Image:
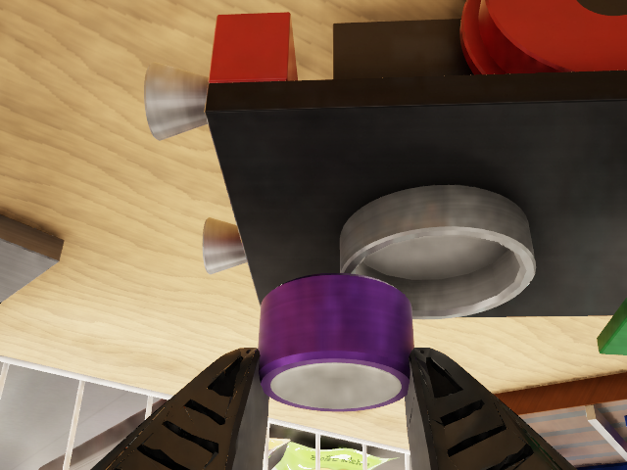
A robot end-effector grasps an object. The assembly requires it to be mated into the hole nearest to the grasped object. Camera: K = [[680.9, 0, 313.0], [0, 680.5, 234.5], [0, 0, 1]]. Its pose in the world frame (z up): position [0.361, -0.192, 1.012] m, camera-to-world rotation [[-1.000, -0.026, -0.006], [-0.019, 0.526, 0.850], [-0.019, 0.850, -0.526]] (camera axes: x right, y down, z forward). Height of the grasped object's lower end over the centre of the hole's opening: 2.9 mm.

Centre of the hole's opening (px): (436, 279)
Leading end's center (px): (335, 307)
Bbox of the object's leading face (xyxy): [261, 270, 411, 338]
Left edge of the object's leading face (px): (261, 309)
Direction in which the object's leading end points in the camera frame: [0.02, -0.84, 0.54]
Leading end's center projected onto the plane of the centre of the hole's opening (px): (336, 285)
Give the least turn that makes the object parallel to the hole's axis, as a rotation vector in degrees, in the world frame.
[-1, 0, 0]
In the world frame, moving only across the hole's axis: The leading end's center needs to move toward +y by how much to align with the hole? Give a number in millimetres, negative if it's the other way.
-2.2
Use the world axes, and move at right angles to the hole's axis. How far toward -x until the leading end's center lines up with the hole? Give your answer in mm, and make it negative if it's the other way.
11.9
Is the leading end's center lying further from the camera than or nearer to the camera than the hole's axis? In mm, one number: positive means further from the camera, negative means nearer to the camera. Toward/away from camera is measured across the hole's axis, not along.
0.7
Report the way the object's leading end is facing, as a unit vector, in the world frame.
[0.00, 0.02, -1.00]
